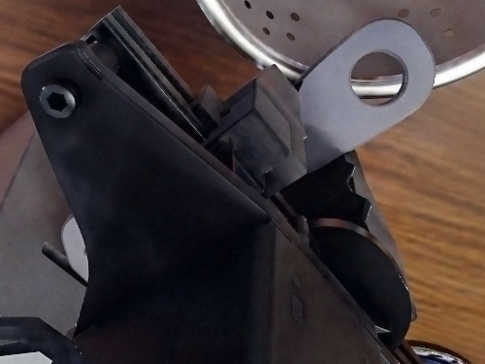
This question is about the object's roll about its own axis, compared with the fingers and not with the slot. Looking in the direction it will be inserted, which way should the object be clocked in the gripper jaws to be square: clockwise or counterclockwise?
Counterclockwise

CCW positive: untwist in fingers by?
+4.9°

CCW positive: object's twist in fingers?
-4.9°

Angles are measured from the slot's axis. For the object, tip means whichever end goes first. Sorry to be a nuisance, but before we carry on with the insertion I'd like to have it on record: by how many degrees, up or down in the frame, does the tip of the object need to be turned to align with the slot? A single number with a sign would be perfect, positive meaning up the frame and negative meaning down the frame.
+4.6°

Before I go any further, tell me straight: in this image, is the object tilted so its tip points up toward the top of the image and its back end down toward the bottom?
No

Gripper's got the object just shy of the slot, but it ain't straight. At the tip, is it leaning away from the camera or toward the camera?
Toward

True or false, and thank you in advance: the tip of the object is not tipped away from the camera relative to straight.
True

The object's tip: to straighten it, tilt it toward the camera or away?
Away, by 11.8°.

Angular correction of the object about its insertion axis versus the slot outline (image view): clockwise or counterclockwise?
counterclockwise

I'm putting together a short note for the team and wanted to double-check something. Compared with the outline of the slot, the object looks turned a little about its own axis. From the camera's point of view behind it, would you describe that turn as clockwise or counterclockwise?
Clockwise

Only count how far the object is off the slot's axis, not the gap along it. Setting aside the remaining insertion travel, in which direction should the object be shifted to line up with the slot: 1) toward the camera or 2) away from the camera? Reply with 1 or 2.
2
